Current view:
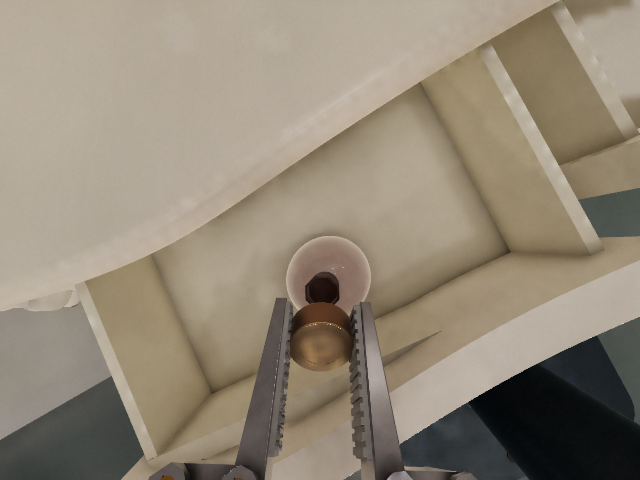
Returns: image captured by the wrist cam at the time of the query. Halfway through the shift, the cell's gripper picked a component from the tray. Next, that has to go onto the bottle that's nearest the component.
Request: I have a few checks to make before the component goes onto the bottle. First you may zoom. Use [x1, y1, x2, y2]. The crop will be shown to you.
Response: [270, 250, 390, 370]
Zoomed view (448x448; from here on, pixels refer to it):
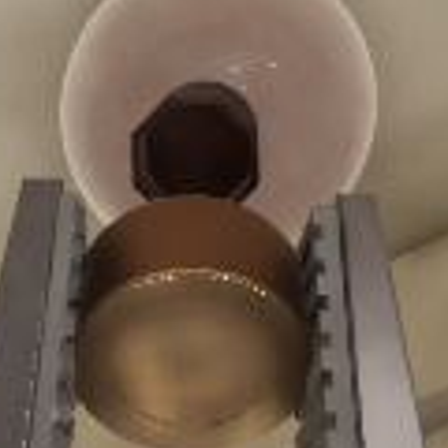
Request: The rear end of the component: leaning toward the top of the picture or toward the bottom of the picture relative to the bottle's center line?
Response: down
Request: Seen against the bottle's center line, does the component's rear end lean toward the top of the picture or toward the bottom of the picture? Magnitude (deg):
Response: 24.7 degrees down
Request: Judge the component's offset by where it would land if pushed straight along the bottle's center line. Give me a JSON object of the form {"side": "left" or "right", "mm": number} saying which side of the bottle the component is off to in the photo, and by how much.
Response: {"side": "right", "mm": 2.7}
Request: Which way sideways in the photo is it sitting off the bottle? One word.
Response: right
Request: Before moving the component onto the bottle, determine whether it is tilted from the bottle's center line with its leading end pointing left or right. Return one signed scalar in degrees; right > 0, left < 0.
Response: -4.6
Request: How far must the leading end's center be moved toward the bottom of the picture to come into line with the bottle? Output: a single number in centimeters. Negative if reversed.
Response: -0.87
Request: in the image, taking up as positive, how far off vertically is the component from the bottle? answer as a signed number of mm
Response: -8.7 mm
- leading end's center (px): [191, 283]
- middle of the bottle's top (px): [194, 159]
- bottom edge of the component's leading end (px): [190, 365]
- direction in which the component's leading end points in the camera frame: [0.00, -0.40, 0.92]
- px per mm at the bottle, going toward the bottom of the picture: 5.7
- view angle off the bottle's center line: 11.7 degrees
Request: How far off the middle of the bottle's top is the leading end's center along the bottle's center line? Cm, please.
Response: Can't tell exactly from nearly end-on: roughly 2.90 to 4.70 cm. A side view would settle it.
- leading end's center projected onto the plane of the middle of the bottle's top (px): [209, 209]
